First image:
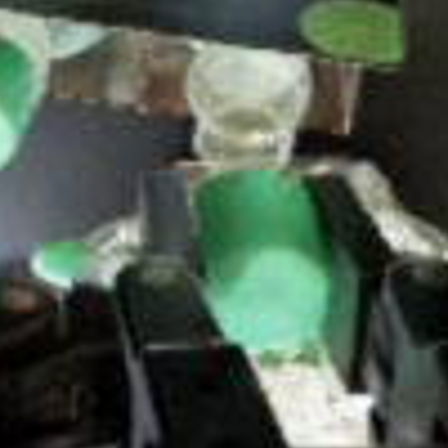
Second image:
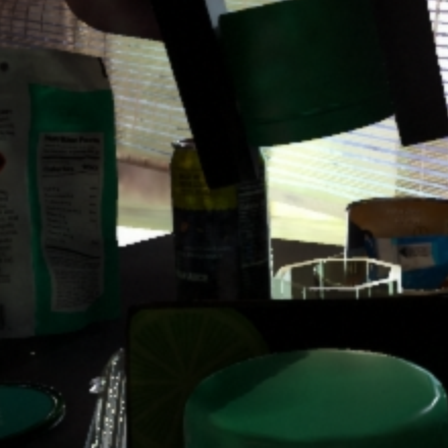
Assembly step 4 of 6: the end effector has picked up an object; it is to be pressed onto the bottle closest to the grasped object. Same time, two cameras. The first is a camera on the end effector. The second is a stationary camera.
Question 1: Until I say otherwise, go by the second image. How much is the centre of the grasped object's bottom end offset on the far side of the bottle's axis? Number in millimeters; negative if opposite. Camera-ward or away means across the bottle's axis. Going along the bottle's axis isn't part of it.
+1.2

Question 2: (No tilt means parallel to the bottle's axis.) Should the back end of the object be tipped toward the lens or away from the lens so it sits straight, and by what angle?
Away from the lens, 3°

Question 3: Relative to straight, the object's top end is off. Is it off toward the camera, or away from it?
toward

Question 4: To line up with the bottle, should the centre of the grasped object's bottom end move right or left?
Right

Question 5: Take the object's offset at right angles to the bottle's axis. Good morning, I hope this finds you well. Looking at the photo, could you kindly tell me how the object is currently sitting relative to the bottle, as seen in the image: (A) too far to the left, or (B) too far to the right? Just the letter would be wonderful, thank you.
A

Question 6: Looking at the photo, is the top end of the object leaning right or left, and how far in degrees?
Left, 10°

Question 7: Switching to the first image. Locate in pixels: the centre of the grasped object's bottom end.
[245, 222]

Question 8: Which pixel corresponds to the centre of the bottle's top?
[243, 142]

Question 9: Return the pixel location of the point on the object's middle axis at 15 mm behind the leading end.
[256, 279]

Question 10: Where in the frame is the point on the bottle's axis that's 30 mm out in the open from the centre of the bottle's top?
[233, 245]

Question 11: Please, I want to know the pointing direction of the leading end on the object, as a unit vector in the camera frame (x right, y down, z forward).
[0.00, -0.52, 0.85]

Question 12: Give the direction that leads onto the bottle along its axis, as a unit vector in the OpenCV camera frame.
[0.17, -0.55, 0.82]

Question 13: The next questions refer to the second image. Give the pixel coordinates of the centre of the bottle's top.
[337, 273]

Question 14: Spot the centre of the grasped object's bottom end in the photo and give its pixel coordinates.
[318, 127]

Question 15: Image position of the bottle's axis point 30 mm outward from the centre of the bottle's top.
[329, 77]

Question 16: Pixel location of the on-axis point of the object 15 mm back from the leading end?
[298, 30]

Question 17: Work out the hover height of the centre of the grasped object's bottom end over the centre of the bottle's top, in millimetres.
22.4 mm

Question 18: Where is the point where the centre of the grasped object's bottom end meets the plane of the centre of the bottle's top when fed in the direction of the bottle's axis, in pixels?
[325, 271]

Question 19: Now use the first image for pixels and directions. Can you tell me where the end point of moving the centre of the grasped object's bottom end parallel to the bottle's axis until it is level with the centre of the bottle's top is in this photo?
[252, 147]
